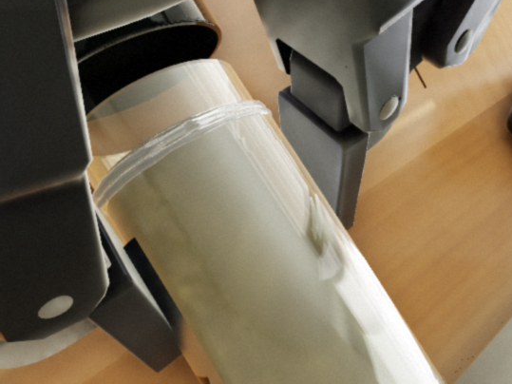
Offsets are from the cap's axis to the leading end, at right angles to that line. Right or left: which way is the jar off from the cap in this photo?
It's off to the right.

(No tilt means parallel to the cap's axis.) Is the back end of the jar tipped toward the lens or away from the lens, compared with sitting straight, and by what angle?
Toward the lens, 8°

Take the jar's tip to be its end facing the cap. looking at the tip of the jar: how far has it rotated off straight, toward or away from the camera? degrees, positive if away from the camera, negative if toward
+8°
